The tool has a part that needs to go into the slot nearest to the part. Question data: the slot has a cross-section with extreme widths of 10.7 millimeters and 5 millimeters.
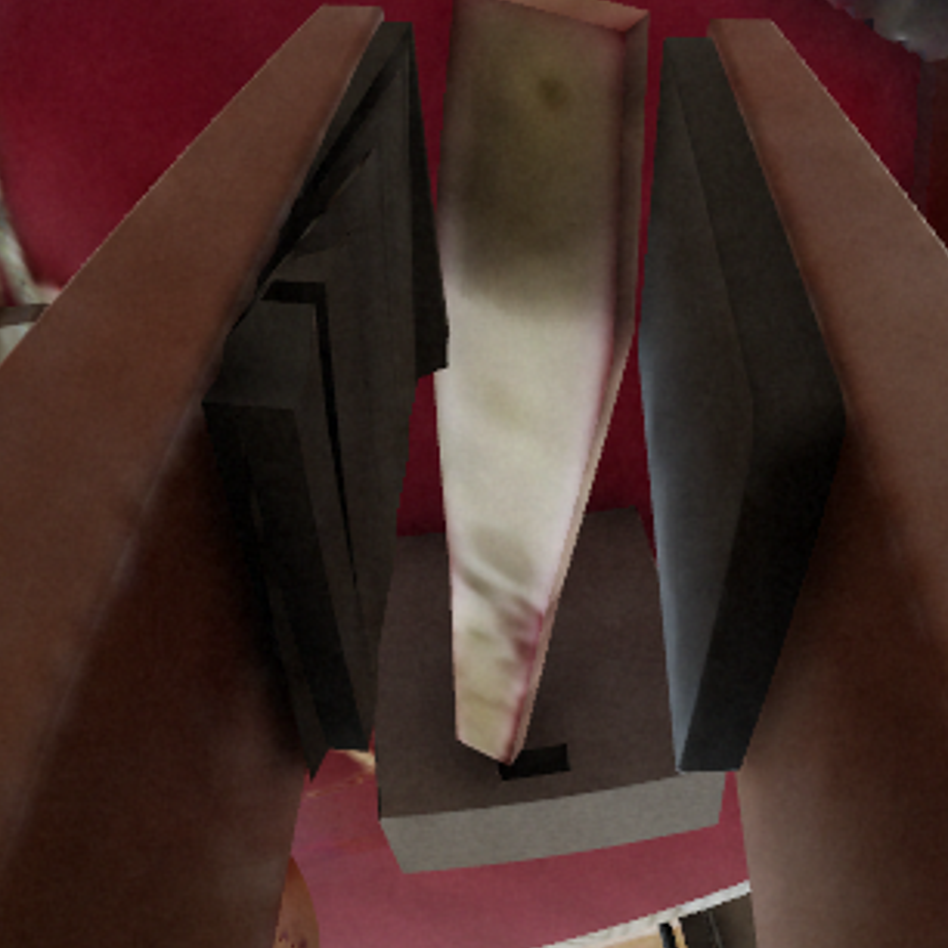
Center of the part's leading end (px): (489, 743)
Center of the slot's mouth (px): (533, 762)
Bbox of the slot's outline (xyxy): [494, 743, 572, 781]
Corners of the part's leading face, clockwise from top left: (470, 720), (522, 748), (510, 767), (456, 738)
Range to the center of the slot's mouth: 15.7 cm
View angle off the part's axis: 22°
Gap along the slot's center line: 5 mm
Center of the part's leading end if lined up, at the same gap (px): (531, 747)
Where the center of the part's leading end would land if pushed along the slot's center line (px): (492, 758)

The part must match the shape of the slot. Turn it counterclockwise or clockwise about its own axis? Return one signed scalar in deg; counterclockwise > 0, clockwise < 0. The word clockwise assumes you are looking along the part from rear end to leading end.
38

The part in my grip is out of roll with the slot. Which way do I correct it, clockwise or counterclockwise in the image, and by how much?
Counterclockwise, by 38°.

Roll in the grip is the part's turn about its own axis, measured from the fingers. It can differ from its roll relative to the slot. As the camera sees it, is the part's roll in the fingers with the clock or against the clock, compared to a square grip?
with the clock

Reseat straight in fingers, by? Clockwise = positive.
-28°

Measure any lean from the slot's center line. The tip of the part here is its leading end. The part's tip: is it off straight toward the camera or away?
Away, by 9°.

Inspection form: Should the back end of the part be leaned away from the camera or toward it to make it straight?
The back end should be leaned 9° away from the camera.

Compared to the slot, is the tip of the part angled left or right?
Left.

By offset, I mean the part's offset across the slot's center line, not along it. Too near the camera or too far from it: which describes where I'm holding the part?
Too far from it.

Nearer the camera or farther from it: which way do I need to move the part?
Nearer the camera.
